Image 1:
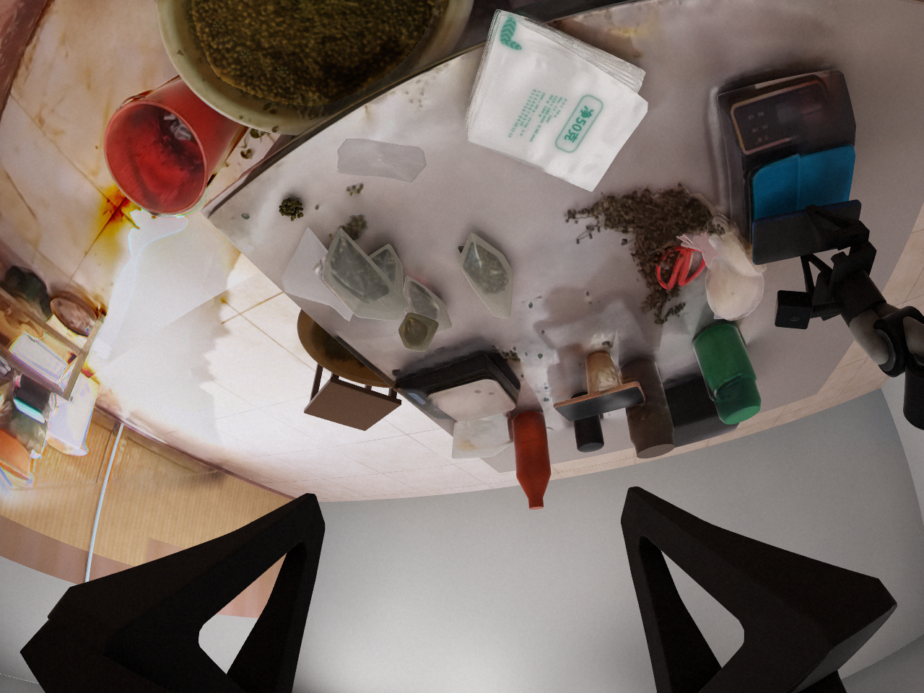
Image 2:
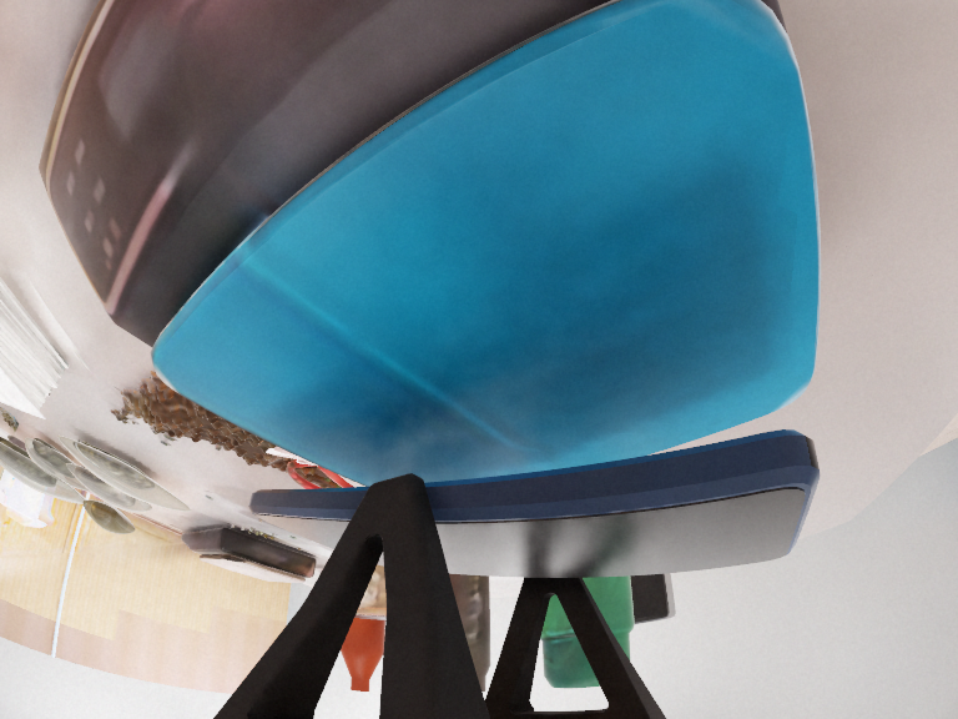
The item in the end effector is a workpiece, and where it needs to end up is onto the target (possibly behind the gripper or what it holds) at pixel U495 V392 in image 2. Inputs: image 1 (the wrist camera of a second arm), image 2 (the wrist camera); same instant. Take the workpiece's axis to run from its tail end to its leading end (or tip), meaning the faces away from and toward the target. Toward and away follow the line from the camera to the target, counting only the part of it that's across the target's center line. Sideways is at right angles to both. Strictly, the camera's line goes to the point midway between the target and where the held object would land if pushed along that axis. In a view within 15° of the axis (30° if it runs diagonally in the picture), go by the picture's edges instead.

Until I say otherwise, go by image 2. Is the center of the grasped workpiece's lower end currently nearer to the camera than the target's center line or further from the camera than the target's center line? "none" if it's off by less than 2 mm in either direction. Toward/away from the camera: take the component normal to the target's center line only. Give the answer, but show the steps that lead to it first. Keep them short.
Image 2: leading end at (491, 526), target at (495, 392)
Image 1: leading end at (806, 230), target at (805, 199)
Let g be the gap along the axis, d the offset away from image 2's camera, and s the offset to the right in image 2
s ≈ -1.6 mm
In image 2 it looks 39.4 mm out along the axis: 0.84 g + 0.55 d = 39.4
In image 1 it looks 26.4 mm across the axis (down is positive): 0.94 d - 0.34 s = 26.4
Solving: g = 28.9 mm, d = 27.5 mm
=> Further
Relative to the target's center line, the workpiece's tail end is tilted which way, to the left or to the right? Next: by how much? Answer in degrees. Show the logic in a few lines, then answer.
Leading end at (491, 526)
10 mm back along its center line: (486, 559)
If it were straight, that would be at (491, 559)
The difference has a component of 5.0 px to the left
At about 3.53 px/mm, that's 5.0 / 3.53 = 1.4 mm
Its tail end leans asin(1.4 / 10) = 8° that way, so its leading end points to the right
=> 8 degrees left
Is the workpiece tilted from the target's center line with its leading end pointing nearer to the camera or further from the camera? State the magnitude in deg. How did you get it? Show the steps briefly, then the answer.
If it were straight, the workpiece would be seen about 75° from end-on
It's seen about 76° from end-on
Its tail end leans 76 - 75 = 1° further from the camera, so its leading end points nearer to the camera
=> 1 degree nearer
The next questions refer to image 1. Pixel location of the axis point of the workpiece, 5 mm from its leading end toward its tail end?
(808, 232)
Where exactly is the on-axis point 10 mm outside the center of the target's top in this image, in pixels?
(809, 204)
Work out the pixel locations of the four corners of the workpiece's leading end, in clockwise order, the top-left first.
(751, 218), (859, 198), (851, 241), (751, 261)
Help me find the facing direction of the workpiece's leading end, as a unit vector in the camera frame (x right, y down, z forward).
[0.13, -0.83, 0.55]
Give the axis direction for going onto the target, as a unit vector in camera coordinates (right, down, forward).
[-0.01, -0.82, 0.57]
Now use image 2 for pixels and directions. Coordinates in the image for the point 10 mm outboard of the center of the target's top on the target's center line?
(496, 425)
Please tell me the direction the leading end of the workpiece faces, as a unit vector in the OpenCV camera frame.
[0.14, -0.80, 0.58]
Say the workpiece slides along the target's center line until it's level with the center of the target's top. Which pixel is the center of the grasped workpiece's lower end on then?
(490, 439)
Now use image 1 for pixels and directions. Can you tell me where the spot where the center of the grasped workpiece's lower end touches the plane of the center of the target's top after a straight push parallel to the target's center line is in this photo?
(795, 215)
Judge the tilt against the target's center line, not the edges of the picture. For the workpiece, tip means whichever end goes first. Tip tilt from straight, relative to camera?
7° away from the camera.
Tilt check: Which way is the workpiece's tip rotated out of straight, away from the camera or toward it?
The tip is rotated 7° away from the camera.
